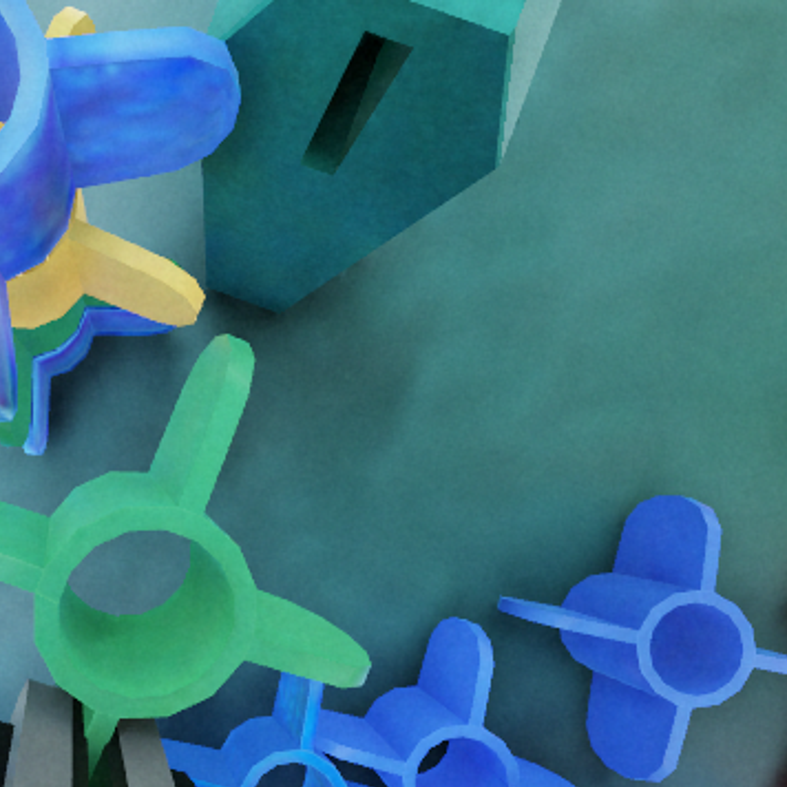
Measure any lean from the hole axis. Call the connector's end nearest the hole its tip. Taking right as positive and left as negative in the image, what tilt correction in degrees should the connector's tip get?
-1.6°

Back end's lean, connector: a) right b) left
b

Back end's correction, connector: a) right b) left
a

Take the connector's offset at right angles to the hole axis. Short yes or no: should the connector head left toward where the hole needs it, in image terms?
No

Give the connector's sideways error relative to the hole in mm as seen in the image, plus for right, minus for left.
-3 mm

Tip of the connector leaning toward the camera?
Yes

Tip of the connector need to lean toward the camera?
No

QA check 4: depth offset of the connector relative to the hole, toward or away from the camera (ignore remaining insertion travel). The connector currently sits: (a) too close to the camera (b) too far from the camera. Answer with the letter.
a

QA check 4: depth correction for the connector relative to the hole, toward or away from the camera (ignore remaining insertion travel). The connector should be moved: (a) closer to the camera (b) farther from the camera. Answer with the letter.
b
